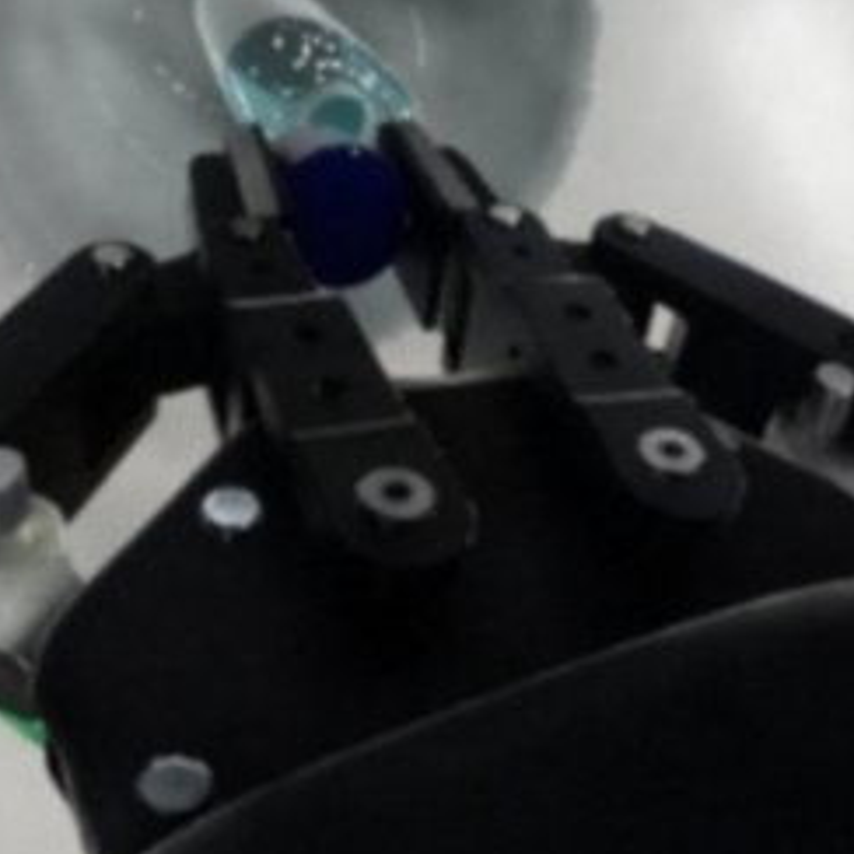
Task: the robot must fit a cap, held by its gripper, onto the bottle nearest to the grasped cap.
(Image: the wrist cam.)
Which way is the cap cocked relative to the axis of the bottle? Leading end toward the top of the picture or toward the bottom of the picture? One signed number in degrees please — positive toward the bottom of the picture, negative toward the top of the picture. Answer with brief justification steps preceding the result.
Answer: Leading end at (309, 186)
20 mm back along its center line: (333, 211)
If it were straight, that would be at (332, 228)
The difference has a component of 17.3 px toward the top of the picture
At about 5.46 px/mm, that's 17.3 / 5.46 = 3.2 mm
Its back end leans asin(3.2 / 20) = 9° that way, so its leading end points toward the bottom of the picture
Answer: 9
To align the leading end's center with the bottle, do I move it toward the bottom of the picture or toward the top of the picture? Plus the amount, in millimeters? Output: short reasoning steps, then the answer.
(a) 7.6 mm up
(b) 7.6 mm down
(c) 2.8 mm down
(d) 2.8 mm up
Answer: Leading end at (309, 186), bottle at (332, 117)
Gap along the axis ≈ 19.4 mm
Pushed straight on, it lands at (291, 153)
Its miss has a component of 35.0 px toward the bottom of the picture
Scale that way ≈ 4.58 px/mm
Offset = 35.0 / 4.58 = 7.6 mm
Answer: a
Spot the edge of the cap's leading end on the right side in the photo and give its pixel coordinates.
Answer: (370, 184)
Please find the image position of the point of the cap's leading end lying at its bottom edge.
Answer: (307, 247)
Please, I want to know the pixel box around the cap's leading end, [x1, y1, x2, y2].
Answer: [247, 124, 370, 247]
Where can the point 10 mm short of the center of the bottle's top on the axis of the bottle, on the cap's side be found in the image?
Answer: (343, 132)
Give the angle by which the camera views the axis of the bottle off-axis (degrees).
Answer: 21°
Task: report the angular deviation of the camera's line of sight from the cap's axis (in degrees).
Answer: 17°
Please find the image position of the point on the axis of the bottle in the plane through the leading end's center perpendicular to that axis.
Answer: (355, 147)
